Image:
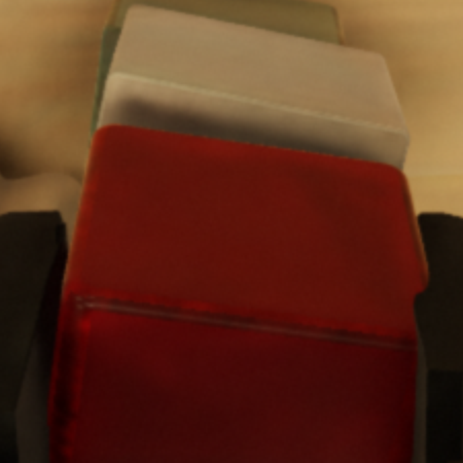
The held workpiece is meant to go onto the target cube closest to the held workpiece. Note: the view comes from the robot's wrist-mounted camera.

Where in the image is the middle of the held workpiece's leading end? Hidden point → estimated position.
(228, 275)
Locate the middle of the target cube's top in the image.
(230, 240)
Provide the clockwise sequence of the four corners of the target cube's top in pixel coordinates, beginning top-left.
(104, 69), (415, 132), (346, 397), (52, 342)
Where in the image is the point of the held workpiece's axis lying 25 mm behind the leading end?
(224, 442)
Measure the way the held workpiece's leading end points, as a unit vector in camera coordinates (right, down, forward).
[-0.01, -0.43, 0.90]
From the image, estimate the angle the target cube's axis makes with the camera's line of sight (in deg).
24°
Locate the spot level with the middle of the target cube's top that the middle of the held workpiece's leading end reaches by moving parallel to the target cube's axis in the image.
(228, 257)
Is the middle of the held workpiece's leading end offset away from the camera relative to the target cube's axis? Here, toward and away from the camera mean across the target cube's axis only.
yes
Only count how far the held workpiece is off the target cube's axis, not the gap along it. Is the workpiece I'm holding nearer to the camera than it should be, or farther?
It's farther than it should be.
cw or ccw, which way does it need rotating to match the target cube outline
cw
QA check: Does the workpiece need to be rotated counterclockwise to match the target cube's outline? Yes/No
No
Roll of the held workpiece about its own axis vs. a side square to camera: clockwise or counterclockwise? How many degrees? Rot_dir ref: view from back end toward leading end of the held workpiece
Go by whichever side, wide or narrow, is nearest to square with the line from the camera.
clockwise, 8°
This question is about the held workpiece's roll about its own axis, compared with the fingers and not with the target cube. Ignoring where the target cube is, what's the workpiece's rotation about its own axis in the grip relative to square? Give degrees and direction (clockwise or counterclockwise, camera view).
10° clockwise
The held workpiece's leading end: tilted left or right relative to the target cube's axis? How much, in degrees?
0°
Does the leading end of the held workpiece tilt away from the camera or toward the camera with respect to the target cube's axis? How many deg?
toward, 8°
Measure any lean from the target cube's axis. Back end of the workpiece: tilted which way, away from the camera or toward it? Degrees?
Away from the camera, 8°
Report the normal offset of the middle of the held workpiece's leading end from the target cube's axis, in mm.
2 mm
